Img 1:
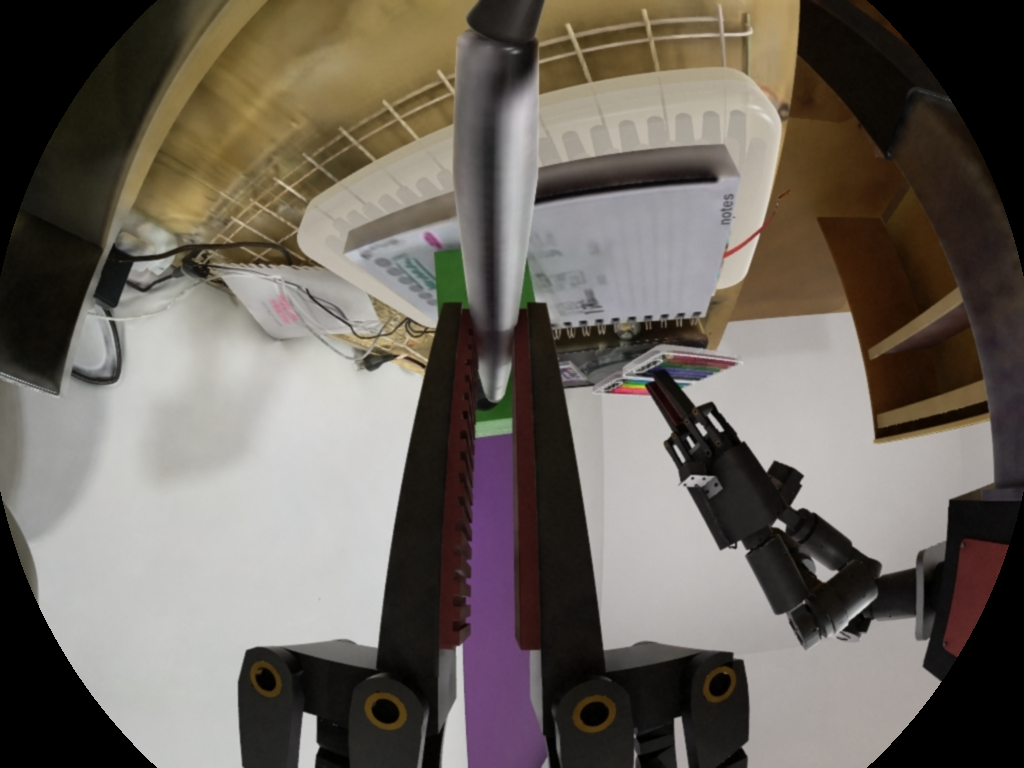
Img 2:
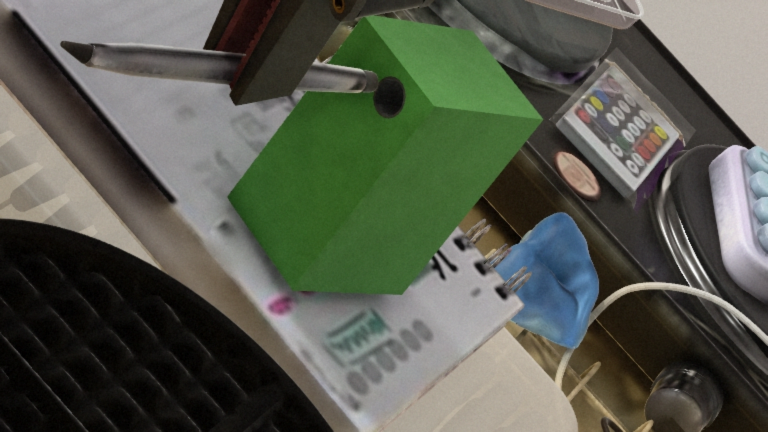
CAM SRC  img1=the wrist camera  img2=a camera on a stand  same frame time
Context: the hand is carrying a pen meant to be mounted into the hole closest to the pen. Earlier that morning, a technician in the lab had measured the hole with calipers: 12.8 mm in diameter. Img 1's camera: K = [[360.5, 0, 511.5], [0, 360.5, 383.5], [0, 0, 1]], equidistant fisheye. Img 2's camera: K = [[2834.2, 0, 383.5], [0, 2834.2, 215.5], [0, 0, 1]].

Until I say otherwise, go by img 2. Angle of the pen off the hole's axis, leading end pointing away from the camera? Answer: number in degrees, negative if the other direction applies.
0

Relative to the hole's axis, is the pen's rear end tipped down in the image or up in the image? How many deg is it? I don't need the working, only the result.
1 degree down

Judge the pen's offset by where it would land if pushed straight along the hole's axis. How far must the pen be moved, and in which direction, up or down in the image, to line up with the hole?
4.5 mm down

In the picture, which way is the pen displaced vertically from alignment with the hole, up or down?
Up

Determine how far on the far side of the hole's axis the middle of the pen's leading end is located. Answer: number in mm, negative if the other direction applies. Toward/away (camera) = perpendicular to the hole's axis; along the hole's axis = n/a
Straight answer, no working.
+2.2

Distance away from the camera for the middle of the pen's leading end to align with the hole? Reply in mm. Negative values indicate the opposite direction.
-2.2
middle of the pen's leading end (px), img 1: (494, 394)
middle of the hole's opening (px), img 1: (483, 394)
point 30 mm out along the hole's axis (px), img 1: (482, 376)
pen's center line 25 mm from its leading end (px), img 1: (494, 377)
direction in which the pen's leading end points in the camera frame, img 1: [-0.04, 0.26, 0.96]
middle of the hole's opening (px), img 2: (389, 97)
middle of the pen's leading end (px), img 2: (371, 82)
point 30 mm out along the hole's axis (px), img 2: (332, 90)
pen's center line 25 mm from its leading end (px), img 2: (323, 77)
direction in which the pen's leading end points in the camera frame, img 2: [0.65, 0.03, 0.76]
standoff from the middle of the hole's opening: 7.8 mm
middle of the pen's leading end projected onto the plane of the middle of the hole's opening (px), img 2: (386, 83)
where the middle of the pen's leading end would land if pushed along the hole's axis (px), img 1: (494, 398)

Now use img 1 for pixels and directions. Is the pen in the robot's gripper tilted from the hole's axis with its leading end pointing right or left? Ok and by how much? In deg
1 degree right

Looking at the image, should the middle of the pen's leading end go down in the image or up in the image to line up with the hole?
up

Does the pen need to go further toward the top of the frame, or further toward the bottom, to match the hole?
Further toward the top
